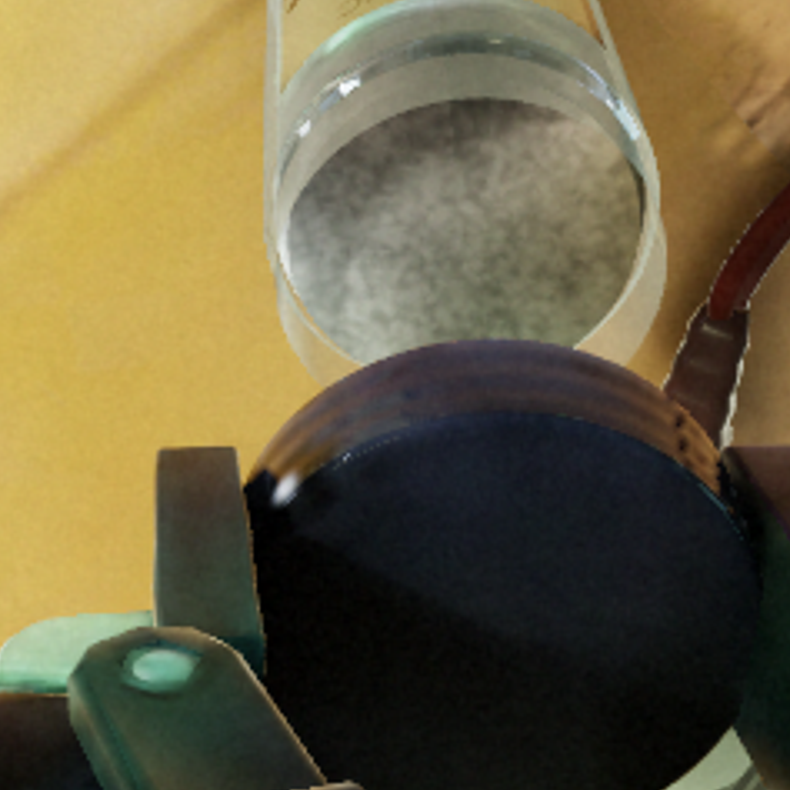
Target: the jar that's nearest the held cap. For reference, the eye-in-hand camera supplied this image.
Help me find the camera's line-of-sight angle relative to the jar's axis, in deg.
28

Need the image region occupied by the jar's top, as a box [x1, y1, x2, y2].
[287, 77, 640, 385]

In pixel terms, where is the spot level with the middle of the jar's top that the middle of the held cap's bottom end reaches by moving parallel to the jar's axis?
[446, 313]

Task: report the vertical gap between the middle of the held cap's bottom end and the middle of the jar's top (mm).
43.2

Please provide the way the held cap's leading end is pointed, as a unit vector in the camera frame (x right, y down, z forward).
[0.08, -0.52, 0.85]

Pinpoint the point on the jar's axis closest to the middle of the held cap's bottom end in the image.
[500, 473]

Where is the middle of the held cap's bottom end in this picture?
[480, 556]

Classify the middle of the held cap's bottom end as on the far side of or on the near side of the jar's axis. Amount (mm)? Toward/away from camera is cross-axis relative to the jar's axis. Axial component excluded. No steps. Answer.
8.7 mm to the far side

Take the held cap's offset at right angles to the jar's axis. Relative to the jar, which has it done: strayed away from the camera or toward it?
away

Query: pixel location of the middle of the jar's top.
[462, 238]

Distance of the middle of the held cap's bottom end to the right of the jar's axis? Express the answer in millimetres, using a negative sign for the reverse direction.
-2.7

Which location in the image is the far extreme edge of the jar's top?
[483, 385]

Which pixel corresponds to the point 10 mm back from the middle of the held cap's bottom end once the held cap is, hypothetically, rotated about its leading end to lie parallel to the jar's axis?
[490, 628]

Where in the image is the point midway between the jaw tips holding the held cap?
[470, 543]
